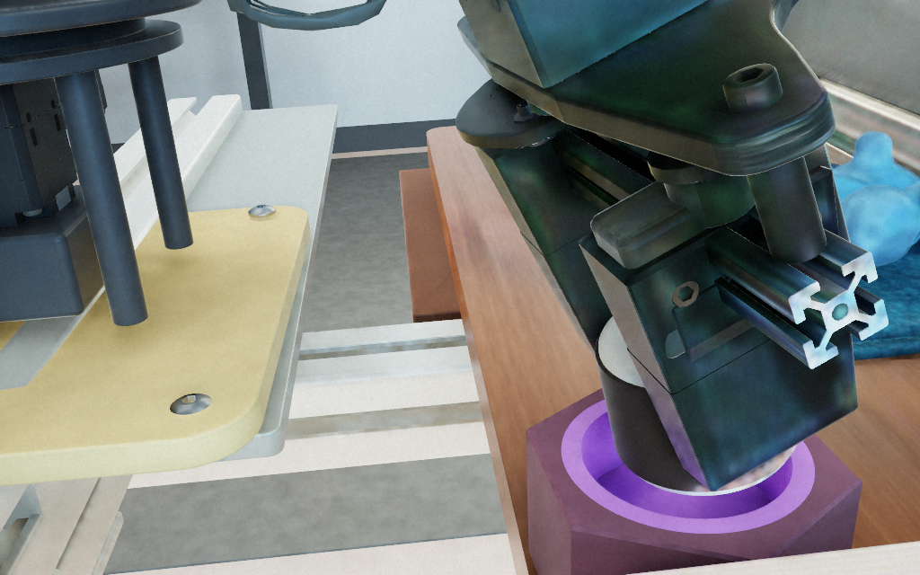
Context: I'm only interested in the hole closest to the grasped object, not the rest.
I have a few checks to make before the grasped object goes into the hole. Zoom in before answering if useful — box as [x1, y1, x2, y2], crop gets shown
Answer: [400, 55, 920, 575]
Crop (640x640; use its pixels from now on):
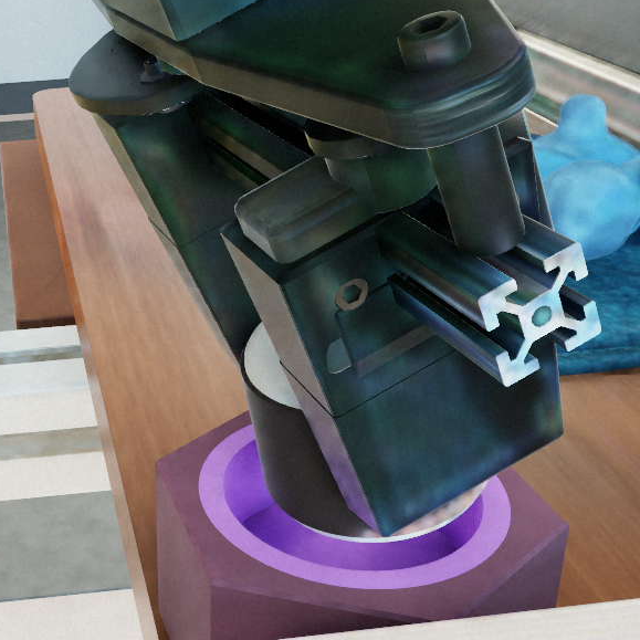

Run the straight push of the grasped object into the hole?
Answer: Not yet. Tilt the grasped object's back end 10 degrees right and 6 degrees farther from the camera, pivoting on its lower end. Move the grasped object 3.7 mm left. Then guide it straight in.

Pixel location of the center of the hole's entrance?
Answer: (349, 488)

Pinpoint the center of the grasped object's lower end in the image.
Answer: (376, 474)

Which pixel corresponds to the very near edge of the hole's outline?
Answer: (342, 568)

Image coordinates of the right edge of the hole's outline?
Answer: (483, 504)

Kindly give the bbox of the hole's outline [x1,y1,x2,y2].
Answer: [223, 422, 483, 570]

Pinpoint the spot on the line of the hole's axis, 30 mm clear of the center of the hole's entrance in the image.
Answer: (361, 310)

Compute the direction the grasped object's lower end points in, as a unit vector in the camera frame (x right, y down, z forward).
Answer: [0.25, 0.86, 0.44]

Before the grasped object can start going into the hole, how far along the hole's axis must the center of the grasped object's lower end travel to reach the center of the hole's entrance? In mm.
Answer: 4.1 mm

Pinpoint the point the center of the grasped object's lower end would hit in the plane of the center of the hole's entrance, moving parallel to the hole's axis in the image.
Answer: (374, 497)
